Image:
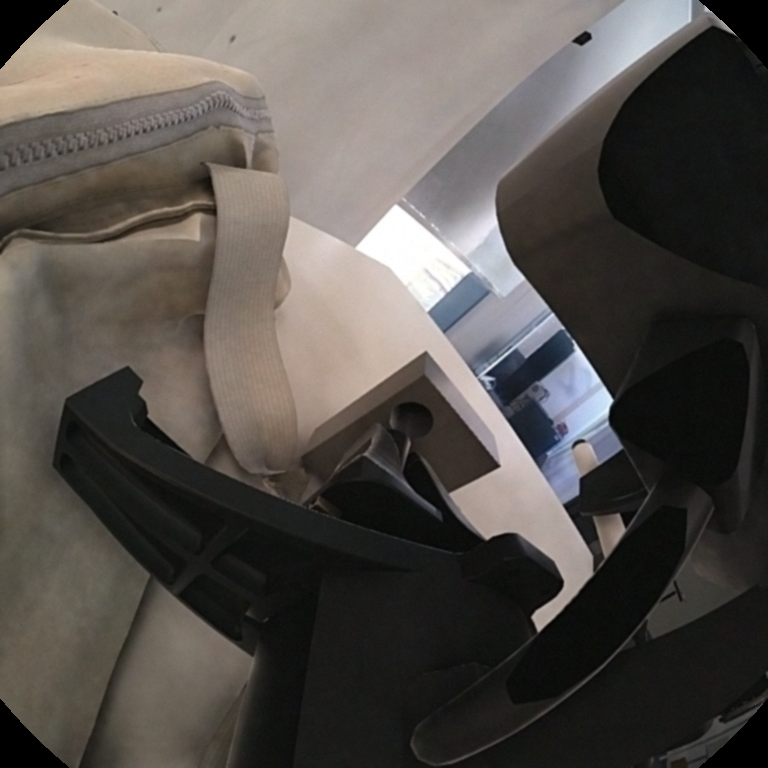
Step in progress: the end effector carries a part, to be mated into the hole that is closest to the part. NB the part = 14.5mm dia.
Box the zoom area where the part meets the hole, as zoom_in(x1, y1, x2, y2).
zoom_in(330, 350, 450, 470)
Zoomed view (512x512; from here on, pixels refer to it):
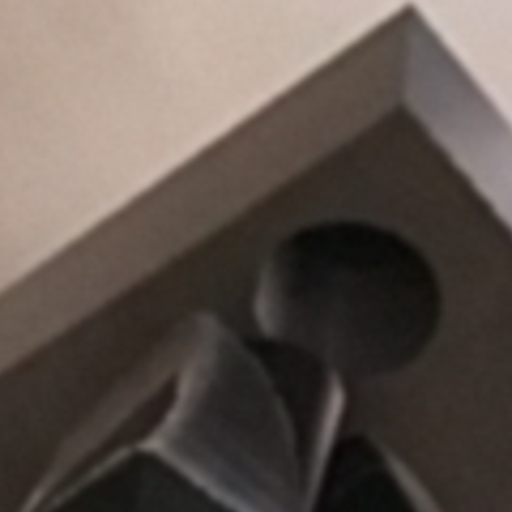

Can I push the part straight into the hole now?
No. Swing the part's rear end 5° right and 7° towards the camera, pivoting on its leading end. Move the part 0.61 cm right and 0.96 cm towards the camera. Then guide it straight in.

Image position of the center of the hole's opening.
[347, 303]

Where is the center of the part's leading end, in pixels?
[274, 388]

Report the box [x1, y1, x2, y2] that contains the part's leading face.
[206, 335, 342, 438]

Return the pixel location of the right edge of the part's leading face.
[342, 403]

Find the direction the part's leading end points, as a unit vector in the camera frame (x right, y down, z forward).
[0.23, -0.55, 0.80]

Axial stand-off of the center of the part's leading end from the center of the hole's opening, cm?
0.35 cm

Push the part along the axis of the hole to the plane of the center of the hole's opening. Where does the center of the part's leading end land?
[278, 368]
